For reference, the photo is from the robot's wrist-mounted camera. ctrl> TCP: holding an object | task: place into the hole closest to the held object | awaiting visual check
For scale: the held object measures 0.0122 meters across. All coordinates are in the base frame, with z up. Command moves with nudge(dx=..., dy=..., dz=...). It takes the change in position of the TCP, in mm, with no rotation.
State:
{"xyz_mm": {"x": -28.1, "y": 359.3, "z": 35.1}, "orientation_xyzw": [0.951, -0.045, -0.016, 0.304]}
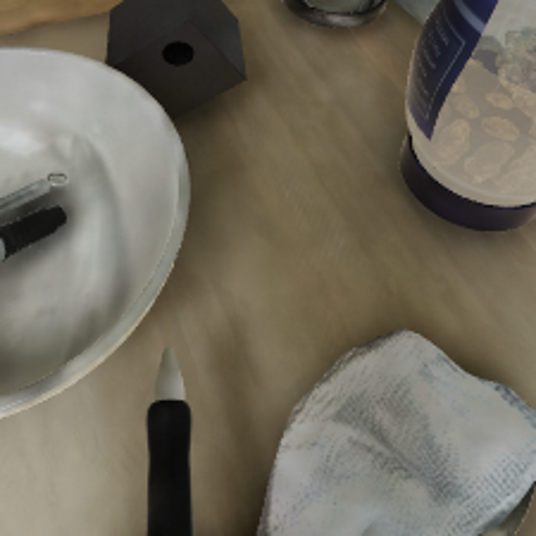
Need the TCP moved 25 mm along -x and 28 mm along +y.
nudge(dx=-25.0, dy=28.0, dz=0.0)
